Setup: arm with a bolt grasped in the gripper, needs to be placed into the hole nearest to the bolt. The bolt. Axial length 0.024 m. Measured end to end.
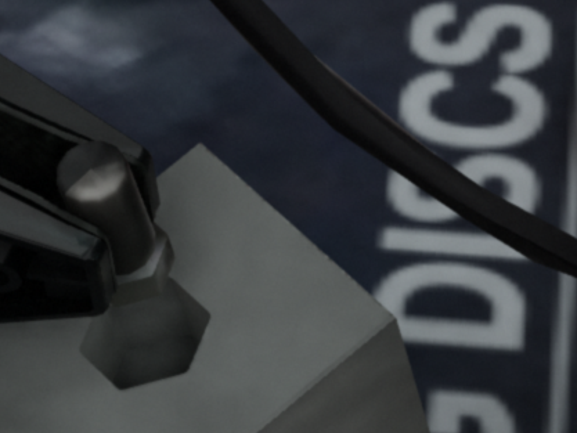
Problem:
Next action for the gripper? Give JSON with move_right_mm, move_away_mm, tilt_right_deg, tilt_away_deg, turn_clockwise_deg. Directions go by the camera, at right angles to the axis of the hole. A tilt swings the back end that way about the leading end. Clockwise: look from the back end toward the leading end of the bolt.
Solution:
{"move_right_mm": -1.2, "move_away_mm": 0.9, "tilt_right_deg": 1, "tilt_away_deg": 1, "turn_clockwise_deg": 0}
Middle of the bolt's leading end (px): [132, 272]
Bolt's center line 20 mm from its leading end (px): [96, 187]
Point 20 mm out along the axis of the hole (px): [112, 248]
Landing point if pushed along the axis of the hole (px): [155, 334]
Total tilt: 1.3 deg
